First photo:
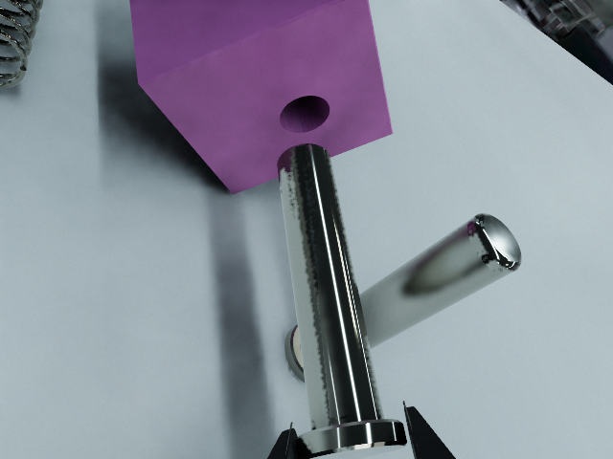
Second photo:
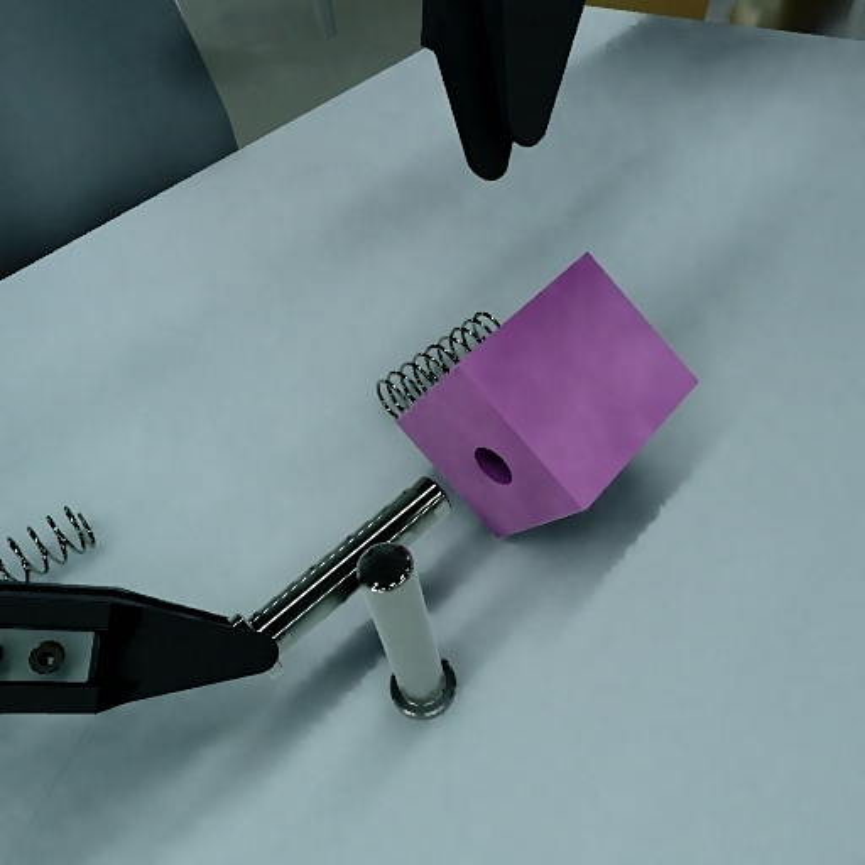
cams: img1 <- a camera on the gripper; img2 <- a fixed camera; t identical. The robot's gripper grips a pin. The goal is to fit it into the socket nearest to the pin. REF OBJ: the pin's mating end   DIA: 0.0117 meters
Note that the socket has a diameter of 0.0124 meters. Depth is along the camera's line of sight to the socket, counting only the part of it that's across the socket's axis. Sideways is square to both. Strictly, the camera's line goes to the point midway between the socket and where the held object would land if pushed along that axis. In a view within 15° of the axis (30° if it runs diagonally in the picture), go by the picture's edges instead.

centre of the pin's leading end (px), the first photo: (303, 158)
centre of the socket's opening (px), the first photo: (304, 115)
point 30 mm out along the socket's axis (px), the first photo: (339, 219)
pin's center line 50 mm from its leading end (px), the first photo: (343, 397)
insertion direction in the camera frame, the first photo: [-0.24, -0.85, 0.47]
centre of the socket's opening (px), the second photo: (493, 466)
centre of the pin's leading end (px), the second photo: (437, 492)
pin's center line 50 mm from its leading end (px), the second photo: (279, 625)
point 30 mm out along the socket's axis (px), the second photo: (415, 542)
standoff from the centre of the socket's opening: 15.6 mm
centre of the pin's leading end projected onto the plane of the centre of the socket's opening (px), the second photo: (476, 455)
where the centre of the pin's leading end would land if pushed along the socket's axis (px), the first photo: (287, 106)
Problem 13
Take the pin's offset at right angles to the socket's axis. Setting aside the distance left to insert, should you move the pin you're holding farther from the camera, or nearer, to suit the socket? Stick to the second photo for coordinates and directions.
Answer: Nearer
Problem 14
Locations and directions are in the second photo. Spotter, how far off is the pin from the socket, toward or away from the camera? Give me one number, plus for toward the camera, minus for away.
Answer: -2.3 mm
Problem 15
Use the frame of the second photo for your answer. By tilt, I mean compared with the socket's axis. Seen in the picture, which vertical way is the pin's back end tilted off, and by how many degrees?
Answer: Up, 4°
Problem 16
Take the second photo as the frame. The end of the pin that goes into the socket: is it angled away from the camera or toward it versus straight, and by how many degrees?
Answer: Toward the camera, 5°
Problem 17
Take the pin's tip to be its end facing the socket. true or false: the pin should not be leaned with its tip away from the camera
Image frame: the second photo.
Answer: false
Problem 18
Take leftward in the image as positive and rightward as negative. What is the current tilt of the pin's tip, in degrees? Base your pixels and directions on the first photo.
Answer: -6°
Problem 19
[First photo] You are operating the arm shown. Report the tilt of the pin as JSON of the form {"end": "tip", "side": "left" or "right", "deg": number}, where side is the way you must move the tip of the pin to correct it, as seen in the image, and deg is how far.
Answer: {"end": "tip", "side": "left", "deg": 6}
